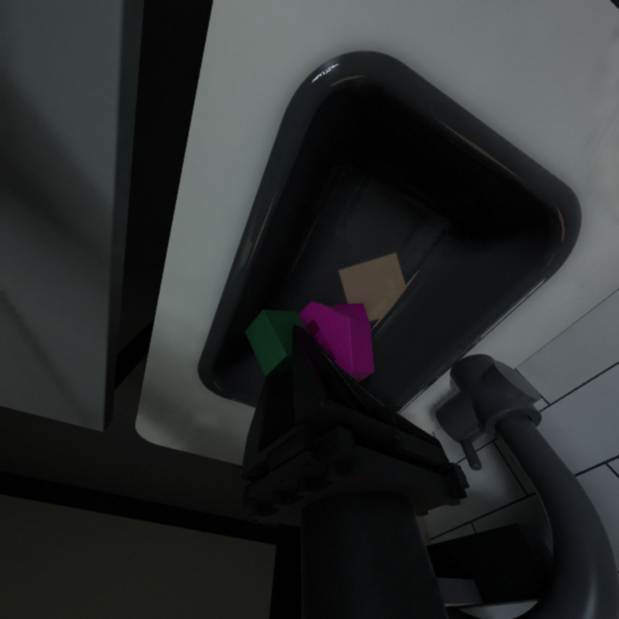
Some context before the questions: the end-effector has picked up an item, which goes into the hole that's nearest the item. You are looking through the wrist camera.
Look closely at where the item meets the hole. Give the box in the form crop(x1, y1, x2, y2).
crop(230, 280, 380, 430)
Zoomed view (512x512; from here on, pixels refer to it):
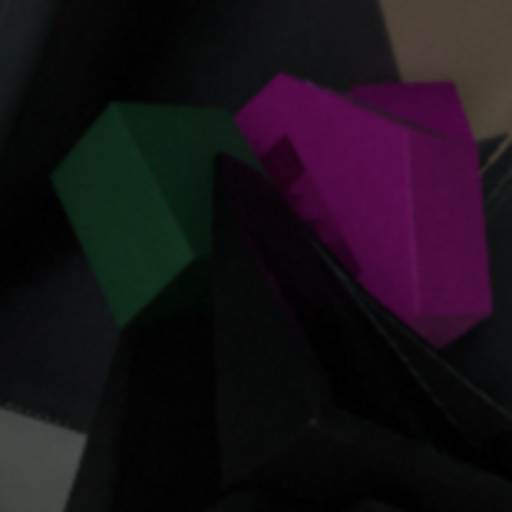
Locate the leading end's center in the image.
(232, 204)
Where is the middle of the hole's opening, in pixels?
(283, 232)
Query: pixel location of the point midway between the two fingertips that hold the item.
(205, 199)
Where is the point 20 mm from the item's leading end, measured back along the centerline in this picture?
(172, 209)
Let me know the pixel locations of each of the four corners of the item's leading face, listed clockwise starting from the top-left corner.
(228, 108), (308, 241), (237, 303), (167, 173)
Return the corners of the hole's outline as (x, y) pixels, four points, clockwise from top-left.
(215, 198), (286, 133), (362, 271), (280, 335)
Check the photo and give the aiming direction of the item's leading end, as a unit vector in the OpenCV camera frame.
[0.62, 0.05, 0.78]
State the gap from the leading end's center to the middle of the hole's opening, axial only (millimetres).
6.8
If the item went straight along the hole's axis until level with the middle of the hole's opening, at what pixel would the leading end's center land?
(251, 207)
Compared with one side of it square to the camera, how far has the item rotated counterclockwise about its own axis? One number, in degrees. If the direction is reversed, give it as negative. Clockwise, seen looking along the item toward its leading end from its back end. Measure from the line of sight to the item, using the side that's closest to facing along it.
32.5
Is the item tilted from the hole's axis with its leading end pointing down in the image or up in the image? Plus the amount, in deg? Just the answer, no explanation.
7.4 deg up
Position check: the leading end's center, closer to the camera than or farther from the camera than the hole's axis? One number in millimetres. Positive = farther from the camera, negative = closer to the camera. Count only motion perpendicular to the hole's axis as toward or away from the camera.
10.7
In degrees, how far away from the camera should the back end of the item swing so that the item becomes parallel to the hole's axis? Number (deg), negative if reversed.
0.9
